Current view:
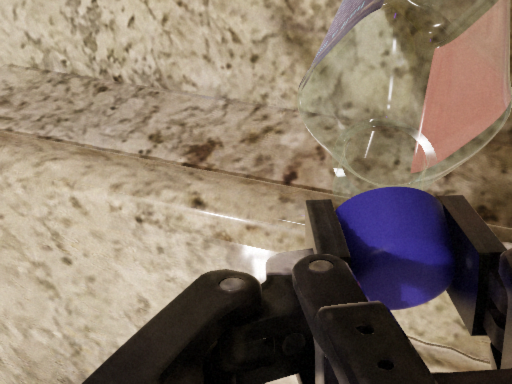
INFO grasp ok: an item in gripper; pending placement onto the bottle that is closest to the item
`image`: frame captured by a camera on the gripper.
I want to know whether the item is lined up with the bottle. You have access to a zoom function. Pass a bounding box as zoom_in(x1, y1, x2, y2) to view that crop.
zoom_in(282, 120, 512, 350)
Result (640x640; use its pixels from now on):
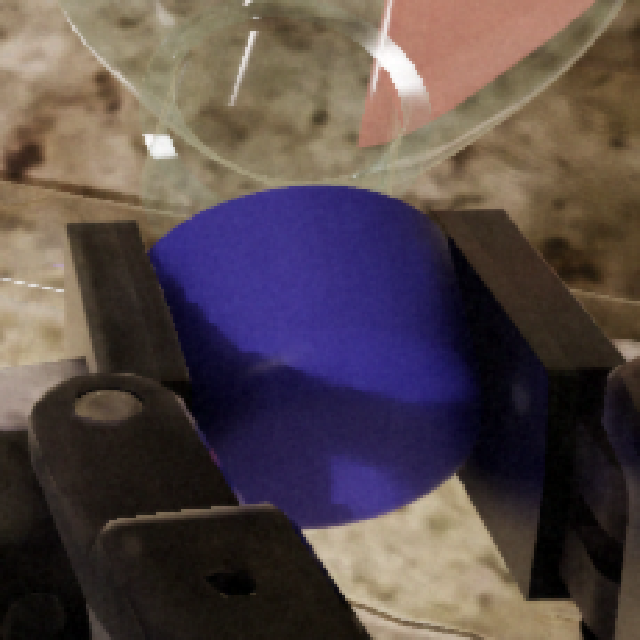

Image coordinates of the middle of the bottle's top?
(261, 203)

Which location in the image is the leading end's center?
(287, 286)

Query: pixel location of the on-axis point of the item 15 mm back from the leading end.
(312, 416)

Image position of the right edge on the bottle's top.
(385, 231)

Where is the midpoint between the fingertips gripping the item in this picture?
(276, 302)

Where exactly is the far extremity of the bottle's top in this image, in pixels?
(241, 289)

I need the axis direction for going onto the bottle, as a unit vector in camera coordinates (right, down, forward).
[0.30, -0.64, 0.71]

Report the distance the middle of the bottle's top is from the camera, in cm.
17.9 cm

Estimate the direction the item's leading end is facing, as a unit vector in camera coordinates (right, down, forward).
[-0.02, -0.76, 0.64]

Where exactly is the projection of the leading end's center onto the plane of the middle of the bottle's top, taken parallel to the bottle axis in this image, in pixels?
(305, 203)

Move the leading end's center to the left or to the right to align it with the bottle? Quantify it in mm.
4.4 mm left

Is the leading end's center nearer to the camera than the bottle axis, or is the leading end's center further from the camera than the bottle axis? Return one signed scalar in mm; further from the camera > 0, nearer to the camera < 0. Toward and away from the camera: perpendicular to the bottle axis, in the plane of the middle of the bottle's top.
-1.3

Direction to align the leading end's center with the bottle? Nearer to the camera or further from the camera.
Further

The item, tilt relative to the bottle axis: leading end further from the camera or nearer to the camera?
Nearer

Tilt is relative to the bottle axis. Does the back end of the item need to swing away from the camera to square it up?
No
